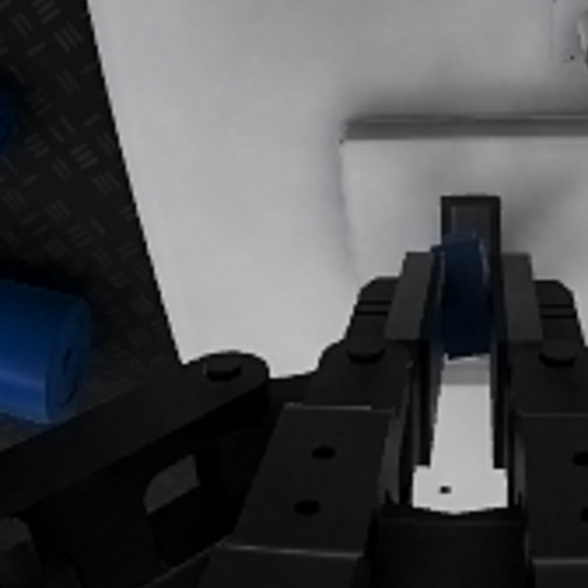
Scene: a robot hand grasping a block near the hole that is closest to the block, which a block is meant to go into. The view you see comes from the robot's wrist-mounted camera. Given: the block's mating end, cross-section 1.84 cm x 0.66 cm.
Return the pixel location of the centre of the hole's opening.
(471, 245)
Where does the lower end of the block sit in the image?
(468, 274)
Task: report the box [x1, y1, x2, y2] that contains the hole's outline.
[452, 205, 489, 282]
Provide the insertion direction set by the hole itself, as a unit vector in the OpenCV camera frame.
[0.05, -0.57, 0.82]
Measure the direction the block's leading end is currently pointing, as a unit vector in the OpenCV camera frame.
[0.04, -0.33, 0.94]
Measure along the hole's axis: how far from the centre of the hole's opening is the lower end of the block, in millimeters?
9.9 mm
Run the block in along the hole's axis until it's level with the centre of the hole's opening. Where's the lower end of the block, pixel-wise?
(469, 245)
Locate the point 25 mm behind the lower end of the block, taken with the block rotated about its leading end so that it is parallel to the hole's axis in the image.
(464, 360)
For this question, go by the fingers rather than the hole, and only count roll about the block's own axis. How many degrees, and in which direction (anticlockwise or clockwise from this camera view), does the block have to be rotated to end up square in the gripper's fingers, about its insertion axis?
13°, clockwise
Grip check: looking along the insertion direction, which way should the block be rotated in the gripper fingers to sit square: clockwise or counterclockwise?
Clockwise
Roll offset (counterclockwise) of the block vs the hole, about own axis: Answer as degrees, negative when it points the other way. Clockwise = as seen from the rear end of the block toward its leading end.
+11
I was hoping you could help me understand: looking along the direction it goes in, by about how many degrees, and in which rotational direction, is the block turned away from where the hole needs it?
11° counterclockwise
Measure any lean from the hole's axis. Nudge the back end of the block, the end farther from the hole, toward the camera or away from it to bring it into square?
Away from it
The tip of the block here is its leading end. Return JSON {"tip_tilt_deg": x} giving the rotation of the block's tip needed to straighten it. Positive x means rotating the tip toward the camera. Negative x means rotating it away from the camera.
{"tip_tilt_deg": 15}
